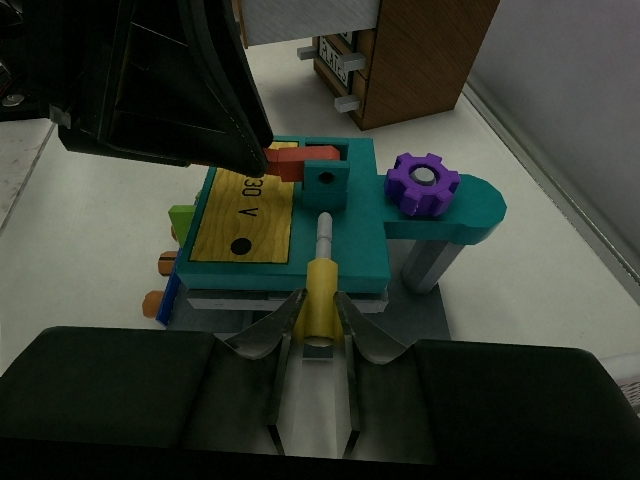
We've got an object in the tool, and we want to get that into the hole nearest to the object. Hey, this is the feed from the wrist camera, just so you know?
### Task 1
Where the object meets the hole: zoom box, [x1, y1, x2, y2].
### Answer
[270, 160, 380, 270]
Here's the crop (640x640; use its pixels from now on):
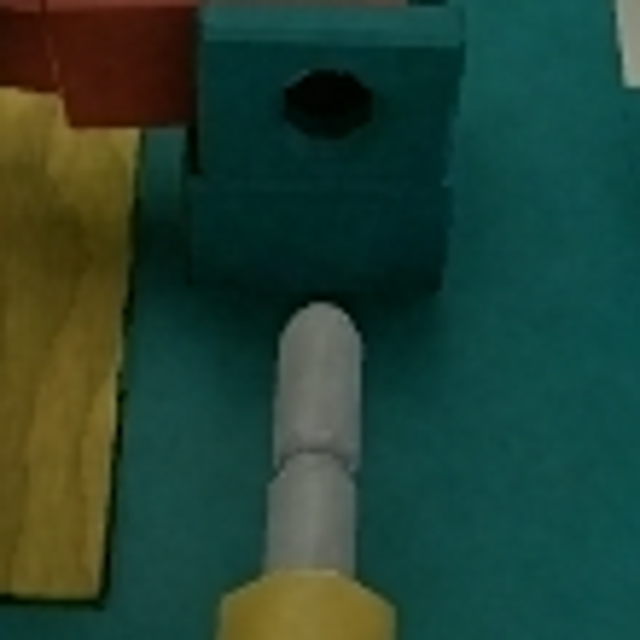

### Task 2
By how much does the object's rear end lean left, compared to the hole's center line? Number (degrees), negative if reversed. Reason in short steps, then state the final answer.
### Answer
Leading end at [322, 318]
30 mm back along its center line: [309, 575]
If it were straight, that would be at [315, 579]
The difference has a component of 6.7 px left
At about 11.12 px/mm, that's 6.7 / 11.12 = 0.6 mm
Its rear end leans asin(0.6 / 30) = 1° that way, so its leading end points right
Answer: 1

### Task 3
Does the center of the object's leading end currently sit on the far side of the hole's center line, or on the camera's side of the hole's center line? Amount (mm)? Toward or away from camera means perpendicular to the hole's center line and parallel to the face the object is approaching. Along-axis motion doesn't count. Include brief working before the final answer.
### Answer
Leading end at [322, 318], hole at [328, 114]
Gap along the axis ≈ 26.5 mm
Pushed straight in, it lands at [327, 127]
Its miss has a component of 13.9 px away from the camera
Scale that way ≈ 6.72 px/mm
Offset = 13.9 / 6.72 = 2.1 mm
Answer: Far side, 2.1 mm

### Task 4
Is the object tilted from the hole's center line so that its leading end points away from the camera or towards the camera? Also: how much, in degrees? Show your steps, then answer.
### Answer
Leading end at [322, 318]
30 mm back along its center line: [309, 575]
If it were straight, that would be at [315, 579]
The difference has a component of 3.4 px towards the camera
At about 5.63 px/mm, that's 3.4 / 5.63 = 0.6 mm
Its rear end leans asin(0.6 / 30) = 1° that way, so its leading end points away from the camera
Answer: Away, 1°
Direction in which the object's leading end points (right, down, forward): [0.05, -0.82, 0.58]
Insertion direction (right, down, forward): [0.03, -0.83, 0.56]
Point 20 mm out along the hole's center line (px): [324, 255]
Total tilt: 2°
